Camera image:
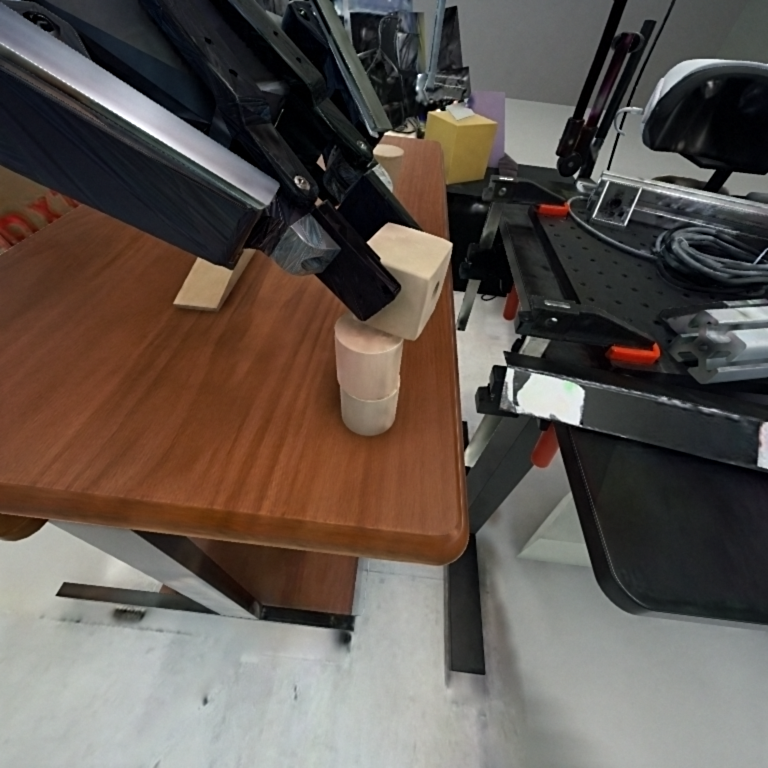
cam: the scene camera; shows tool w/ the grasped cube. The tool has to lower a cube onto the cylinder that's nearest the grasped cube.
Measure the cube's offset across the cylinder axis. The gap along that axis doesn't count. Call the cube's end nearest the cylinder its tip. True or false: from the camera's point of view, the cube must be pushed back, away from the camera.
False
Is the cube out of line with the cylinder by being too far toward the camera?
No
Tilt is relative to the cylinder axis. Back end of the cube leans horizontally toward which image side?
Right
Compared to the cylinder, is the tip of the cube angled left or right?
Left.
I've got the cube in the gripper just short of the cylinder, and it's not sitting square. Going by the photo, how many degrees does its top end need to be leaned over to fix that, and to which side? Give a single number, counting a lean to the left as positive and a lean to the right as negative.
2.1°
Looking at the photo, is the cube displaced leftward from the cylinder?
No
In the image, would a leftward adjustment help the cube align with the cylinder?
Yes
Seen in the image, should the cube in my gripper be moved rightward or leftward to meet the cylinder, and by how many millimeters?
Leftward, 10.5 mm
